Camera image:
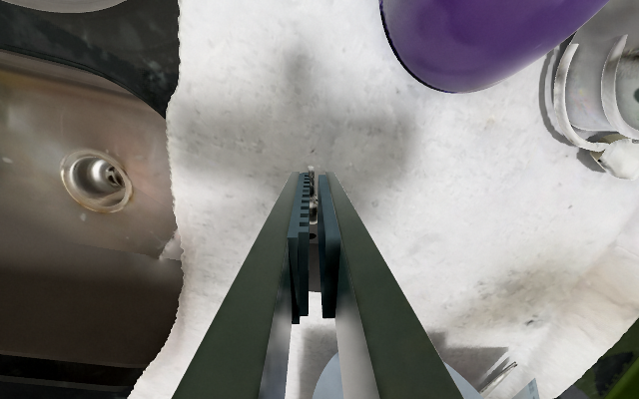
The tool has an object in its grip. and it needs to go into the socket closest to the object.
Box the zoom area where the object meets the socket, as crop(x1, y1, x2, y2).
crop(260, 150, 390, 280)
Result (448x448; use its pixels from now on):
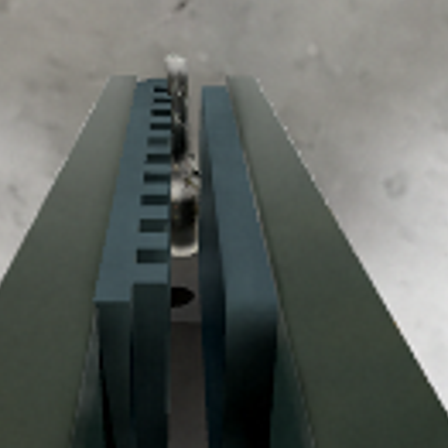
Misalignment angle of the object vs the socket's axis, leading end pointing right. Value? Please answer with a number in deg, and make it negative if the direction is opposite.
-0.9
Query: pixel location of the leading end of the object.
[181, 244]
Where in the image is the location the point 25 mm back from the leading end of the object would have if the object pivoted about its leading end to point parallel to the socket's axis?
[170, 47]
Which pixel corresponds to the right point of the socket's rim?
[194, 295]
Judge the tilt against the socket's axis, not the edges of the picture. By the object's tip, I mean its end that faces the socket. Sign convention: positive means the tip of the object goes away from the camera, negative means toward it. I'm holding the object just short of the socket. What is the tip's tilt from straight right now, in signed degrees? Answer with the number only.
20.1
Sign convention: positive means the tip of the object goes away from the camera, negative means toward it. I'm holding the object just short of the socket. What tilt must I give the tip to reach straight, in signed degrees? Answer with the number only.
-20.1
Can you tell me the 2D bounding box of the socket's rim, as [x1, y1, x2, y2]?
[149, 286, 194, 307]
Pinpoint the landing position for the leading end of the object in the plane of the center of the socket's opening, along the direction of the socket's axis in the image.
[185, 320]
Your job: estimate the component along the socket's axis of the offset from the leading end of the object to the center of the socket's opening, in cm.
1.09 cm
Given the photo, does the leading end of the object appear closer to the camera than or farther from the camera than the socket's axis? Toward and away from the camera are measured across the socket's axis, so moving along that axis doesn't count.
Closer
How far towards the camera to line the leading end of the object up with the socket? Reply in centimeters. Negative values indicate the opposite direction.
-0.70
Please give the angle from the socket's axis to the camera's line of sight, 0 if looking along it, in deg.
62.4°
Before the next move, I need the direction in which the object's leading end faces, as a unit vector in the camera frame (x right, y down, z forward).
[0.00, 0.79, 0.61]
